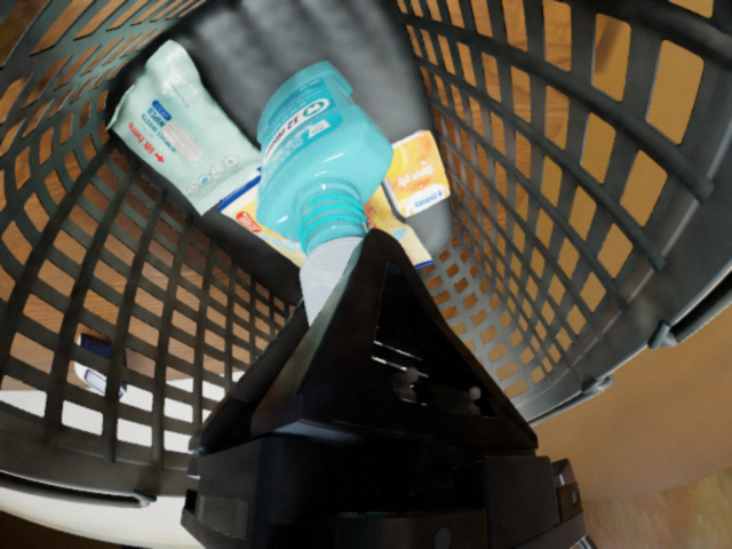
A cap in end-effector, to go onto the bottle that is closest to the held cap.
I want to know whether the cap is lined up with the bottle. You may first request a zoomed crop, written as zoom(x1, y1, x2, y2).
zoom(300, 180, 420, 300)
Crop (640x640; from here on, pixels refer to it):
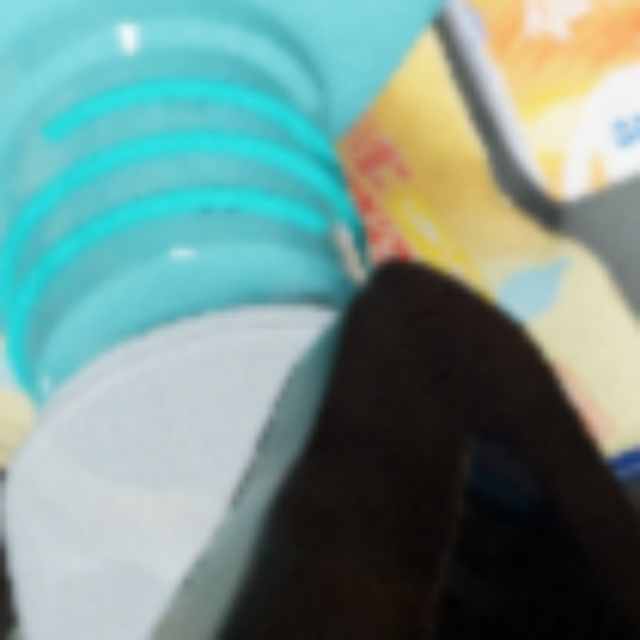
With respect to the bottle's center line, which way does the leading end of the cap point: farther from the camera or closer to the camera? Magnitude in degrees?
6° closer
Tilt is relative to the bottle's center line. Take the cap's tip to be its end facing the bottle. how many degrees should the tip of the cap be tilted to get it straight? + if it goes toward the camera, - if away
-6°
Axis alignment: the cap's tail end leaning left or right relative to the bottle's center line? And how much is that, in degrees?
1° left
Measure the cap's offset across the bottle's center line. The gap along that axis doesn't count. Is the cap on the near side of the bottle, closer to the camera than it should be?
No
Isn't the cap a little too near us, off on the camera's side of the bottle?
No
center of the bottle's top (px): x=212, y=386
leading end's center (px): x=227, y=438
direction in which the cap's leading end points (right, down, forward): [-0.24, -0.83, 0.50]
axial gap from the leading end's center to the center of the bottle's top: 3 mm
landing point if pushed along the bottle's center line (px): x=219, y=408
